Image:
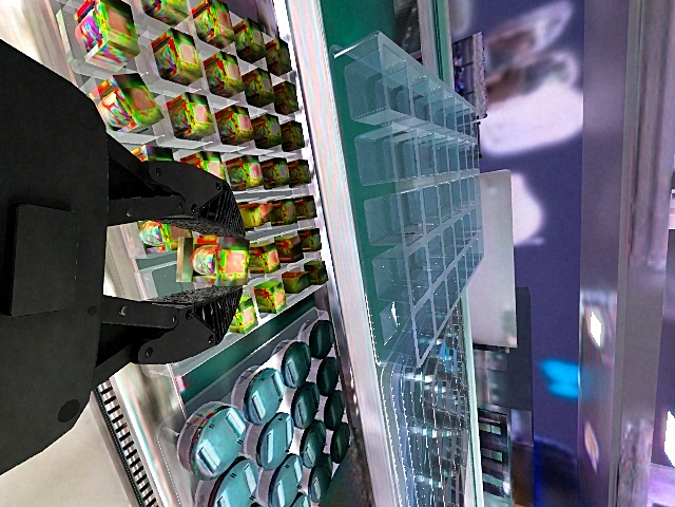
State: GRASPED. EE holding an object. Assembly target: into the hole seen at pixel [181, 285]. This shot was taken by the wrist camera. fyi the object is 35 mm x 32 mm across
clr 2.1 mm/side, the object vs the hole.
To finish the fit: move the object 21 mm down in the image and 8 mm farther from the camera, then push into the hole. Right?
No. Swing the object's tail end 4° up in the image and 7° farther from the camera, pivoting on its leading end. Turn it 16° counterclockwise, as seen from its tail end. Then make that move, and guide it straight in.
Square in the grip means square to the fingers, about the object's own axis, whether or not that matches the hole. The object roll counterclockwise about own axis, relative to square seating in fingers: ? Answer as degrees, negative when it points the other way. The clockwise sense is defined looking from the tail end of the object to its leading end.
0
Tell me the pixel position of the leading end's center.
(198, 259)
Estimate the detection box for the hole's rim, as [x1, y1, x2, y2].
[150, 257, 207, 317]
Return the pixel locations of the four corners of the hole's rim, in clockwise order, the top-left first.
(150, 270), (196, 257), (207, 298), (164, 317)
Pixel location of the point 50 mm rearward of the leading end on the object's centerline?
(234, 261)
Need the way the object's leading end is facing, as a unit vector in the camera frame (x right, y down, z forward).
[-0.80, -0.02, 0.61]
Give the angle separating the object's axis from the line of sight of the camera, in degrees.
26°
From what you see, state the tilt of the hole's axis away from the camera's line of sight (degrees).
30°
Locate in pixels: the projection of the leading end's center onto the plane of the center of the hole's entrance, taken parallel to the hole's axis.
(172, 260)
